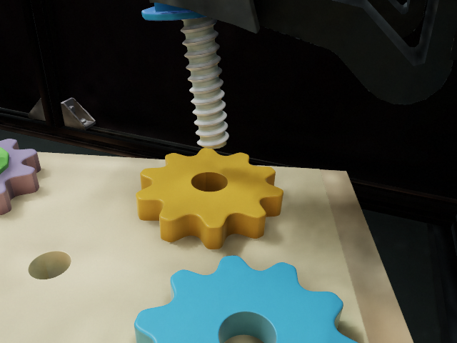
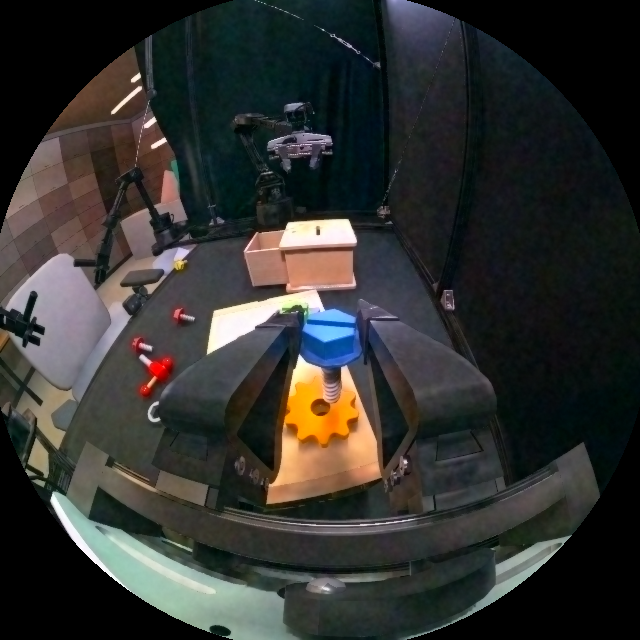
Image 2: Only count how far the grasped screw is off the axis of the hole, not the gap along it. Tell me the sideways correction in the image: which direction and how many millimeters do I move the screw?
Left, 8 mm
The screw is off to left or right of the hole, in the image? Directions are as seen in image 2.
Right
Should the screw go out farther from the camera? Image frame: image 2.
No
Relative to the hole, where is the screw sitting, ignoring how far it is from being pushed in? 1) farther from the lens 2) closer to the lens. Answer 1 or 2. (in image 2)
1
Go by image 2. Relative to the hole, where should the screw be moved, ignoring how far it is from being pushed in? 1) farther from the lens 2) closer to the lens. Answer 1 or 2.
2
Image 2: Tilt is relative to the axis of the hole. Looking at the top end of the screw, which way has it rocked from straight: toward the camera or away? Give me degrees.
Away from the camera, 8°
